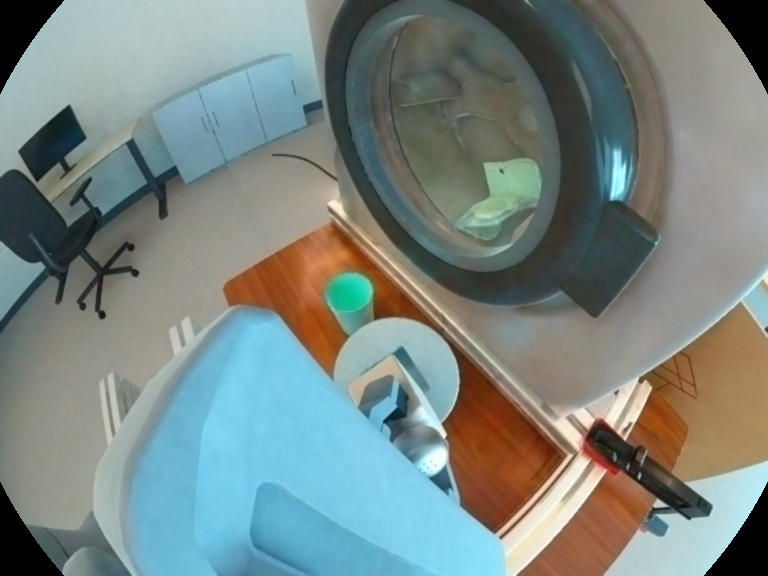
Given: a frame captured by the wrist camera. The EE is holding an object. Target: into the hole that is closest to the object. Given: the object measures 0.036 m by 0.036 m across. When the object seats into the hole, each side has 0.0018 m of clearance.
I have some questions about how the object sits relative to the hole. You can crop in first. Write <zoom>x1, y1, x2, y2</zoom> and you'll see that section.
<zoom>250, 300, 450, 500</zoom>
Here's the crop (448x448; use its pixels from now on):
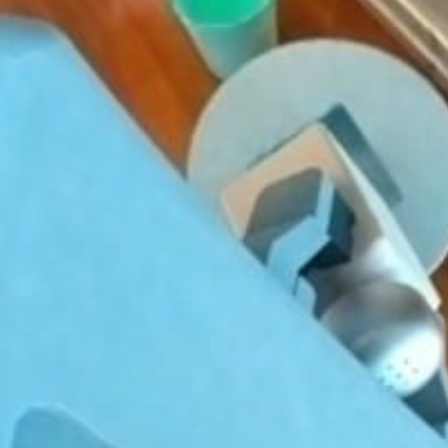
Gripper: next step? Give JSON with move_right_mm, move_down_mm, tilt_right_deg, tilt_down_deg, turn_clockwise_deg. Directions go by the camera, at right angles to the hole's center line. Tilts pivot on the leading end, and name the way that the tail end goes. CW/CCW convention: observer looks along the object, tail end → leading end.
{"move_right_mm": 1.7, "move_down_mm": -0.7, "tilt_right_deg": -24, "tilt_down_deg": -18, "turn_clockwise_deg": 2}
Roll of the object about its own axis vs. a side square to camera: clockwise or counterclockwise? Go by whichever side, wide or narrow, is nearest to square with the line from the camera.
counterclockwise
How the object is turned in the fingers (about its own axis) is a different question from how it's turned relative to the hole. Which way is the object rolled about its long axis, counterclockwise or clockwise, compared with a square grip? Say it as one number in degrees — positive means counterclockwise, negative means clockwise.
1
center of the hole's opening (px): (322, 181)
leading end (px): (302, 197)
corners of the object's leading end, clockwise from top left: (216, 193), (318, 117), (383, 200), (288, 269)
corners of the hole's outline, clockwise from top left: (242, 162), (340, 99), (405, 199), (305, 259)
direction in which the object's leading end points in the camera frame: [-0.23, -0.16, 0.96]
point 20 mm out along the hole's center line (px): (312, 191)
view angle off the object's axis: 32°
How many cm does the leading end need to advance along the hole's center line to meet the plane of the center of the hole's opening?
Can't tell exactly when looking along the axis: roughly 1.40 to 3.70 cm. A side view would help.
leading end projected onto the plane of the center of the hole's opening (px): (317, 183)
